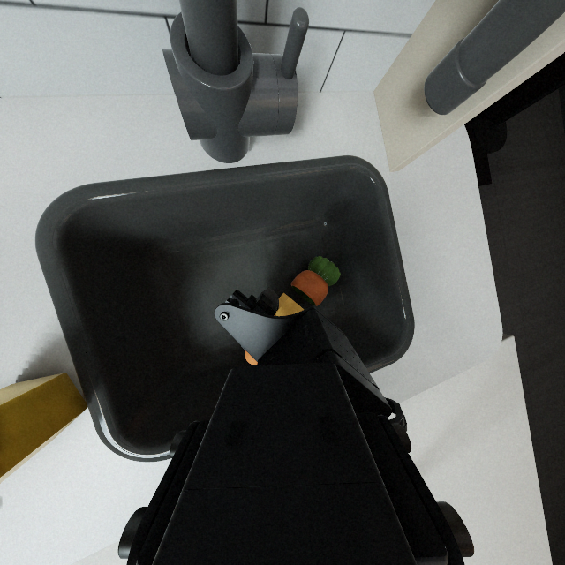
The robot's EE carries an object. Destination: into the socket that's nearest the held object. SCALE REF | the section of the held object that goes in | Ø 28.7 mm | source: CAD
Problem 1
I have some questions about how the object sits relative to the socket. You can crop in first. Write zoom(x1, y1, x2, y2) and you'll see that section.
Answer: zoom(210, 270, 360, 420)
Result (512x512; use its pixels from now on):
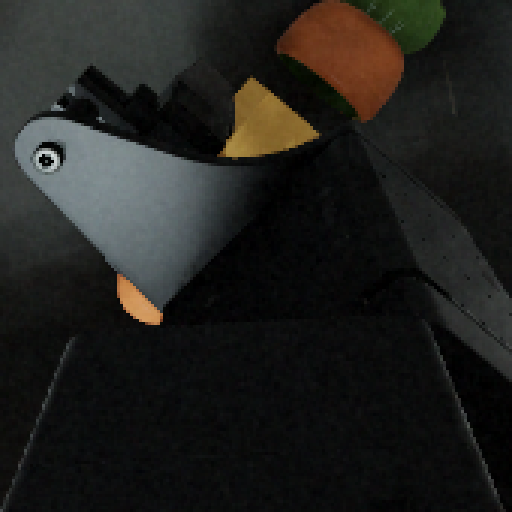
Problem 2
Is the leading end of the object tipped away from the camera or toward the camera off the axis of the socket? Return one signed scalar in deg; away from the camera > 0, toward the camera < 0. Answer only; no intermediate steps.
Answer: -6
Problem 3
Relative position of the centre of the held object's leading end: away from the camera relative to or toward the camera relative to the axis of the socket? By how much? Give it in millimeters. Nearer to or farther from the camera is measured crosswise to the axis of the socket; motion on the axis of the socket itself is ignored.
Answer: Unclear from this view: probably between 28.0 mm toward and 5.0 mm toward. I'd look again from closer, or from another side.
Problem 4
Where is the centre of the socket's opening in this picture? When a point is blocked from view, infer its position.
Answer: x=318, y=86
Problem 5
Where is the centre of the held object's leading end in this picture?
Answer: x=295, y=113
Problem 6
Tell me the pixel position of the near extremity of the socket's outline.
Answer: x=324, y=79
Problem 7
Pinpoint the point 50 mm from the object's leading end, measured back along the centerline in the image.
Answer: x=175, y=259
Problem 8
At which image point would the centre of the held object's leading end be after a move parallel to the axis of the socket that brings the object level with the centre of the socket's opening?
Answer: x=323, y=78
